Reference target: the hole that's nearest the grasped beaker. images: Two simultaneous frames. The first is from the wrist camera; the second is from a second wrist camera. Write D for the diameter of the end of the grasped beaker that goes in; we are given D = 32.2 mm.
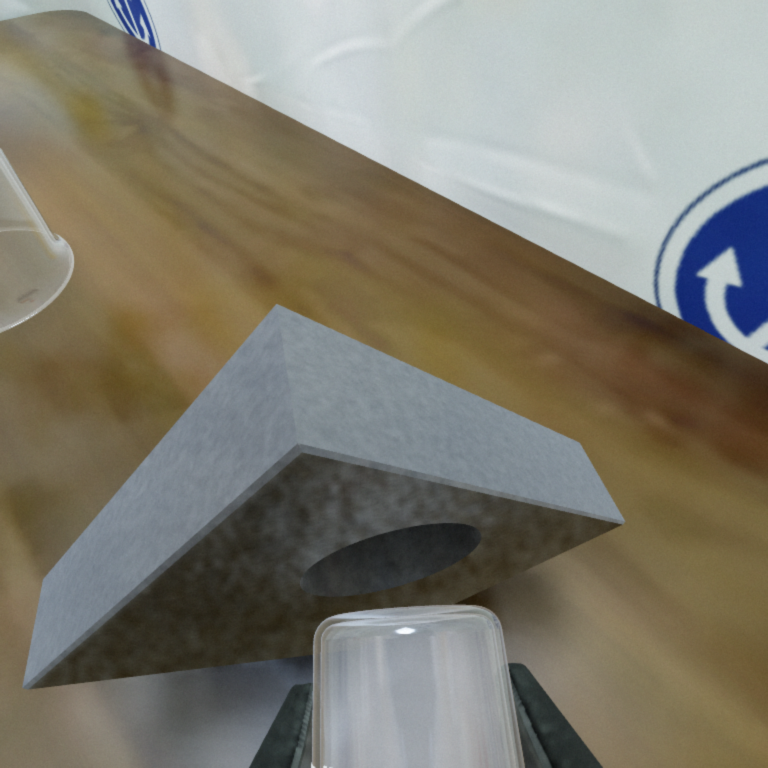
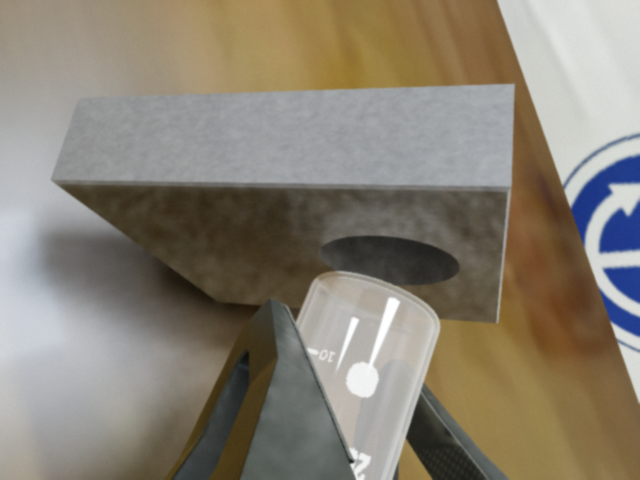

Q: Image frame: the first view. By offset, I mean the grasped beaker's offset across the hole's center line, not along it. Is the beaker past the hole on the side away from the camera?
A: Yes

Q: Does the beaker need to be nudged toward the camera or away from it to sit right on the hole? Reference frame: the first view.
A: Toward it

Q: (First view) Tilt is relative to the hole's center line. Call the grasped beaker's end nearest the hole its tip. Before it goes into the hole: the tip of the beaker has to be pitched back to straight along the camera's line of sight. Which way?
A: Away from the lens

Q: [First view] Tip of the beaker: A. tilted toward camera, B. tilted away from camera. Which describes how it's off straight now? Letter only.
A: A

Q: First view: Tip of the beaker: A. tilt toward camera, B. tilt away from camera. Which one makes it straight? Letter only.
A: B

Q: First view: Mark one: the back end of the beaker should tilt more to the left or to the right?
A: right

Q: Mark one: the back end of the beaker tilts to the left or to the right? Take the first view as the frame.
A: left

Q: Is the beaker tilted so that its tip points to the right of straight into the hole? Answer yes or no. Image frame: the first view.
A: yes
